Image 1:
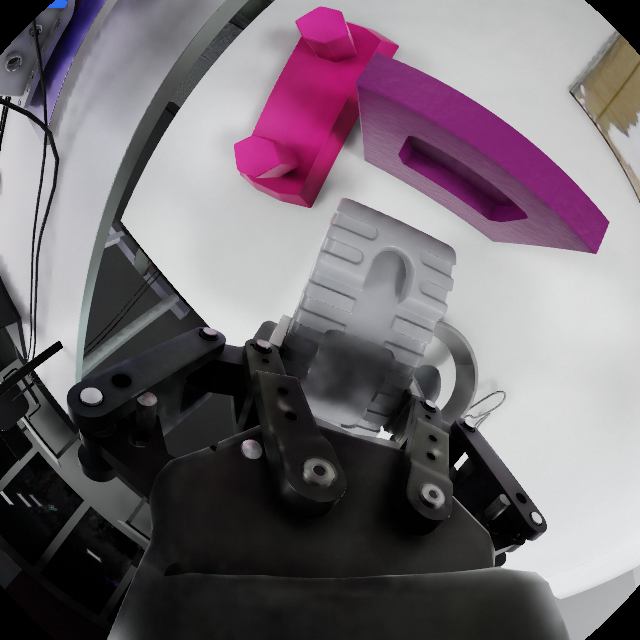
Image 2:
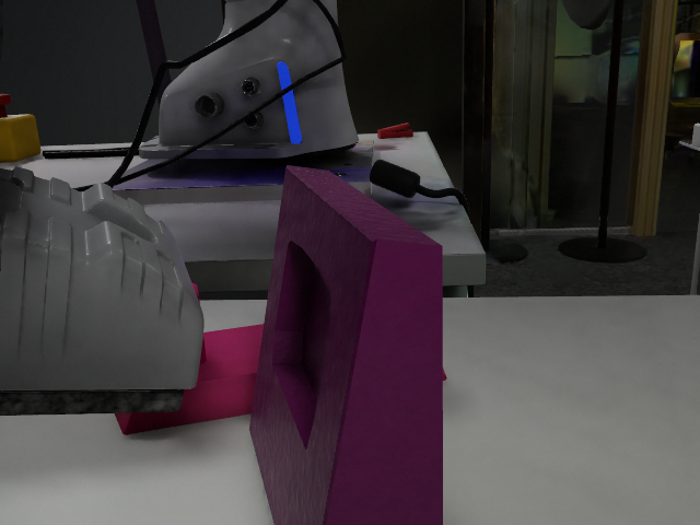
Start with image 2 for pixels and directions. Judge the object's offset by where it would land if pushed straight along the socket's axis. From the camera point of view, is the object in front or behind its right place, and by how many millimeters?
Behind, 15.0 mm
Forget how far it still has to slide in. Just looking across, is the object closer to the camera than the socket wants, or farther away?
farther away
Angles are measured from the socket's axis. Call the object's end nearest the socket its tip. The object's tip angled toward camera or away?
away
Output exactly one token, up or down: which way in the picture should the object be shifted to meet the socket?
down
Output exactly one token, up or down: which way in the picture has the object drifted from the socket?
up
